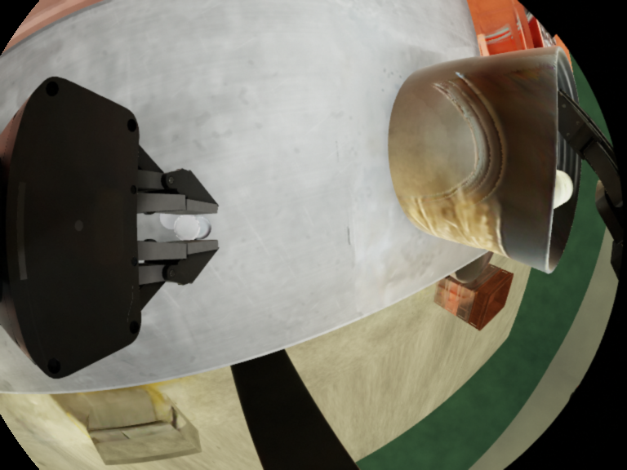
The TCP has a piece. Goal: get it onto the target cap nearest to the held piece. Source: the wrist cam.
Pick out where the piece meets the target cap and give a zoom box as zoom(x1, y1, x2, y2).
zoom(130, 180, 230, 280)
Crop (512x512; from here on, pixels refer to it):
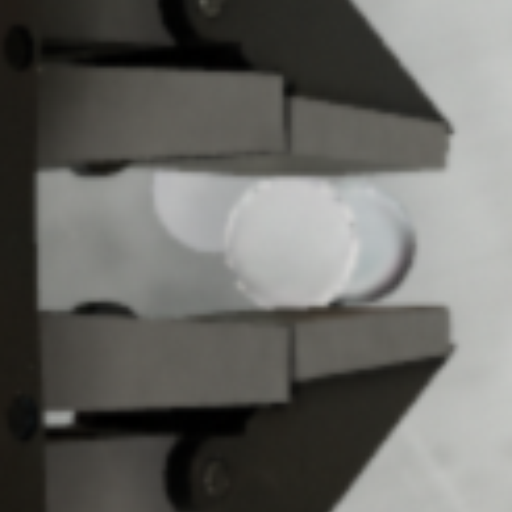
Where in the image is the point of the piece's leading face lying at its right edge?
(359, 234)
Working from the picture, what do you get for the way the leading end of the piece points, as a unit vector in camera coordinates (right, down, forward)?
[-0.47, -0.06, 0.88]
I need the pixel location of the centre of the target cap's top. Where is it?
(355, 246)
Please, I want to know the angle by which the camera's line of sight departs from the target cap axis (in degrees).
15 degrees
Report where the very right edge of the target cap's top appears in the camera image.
(415, 238)
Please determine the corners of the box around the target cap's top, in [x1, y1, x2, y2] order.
[294, 184, 415, 307]
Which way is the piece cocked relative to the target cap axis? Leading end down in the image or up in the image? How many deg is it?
Can't tell exactly from this view: probably between 3 degrees up and 28 degrees down. A closer look or another angle would help.
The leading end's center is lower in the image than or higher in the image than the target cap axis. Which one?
higher
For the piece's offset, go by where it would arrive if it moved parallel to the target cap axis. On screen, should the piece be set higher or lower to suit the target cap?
lower
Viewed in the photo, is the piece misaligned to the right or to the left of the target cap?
Left
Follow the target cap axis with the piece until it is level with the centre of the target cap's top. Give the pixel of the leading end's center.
(299, 213)
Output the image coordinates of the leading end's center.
(292, 243)
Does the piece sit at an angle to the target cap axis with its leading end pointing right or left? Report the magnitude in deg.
Unclear from this view: somewhere between 8 degrees left and 23 degrees right. A closer look or another angle would help.
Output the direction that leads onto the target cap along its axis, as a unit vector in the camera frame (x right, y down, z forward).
[-0.42, -0.28, 0.87]
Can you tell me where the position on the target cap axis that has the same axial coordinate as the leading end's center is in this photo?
(353, 279)
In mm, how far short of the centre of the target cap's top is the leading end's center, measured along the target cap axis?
Unclear from nearly end-on: roughly 9 to 30 mm. A look from the side would help.
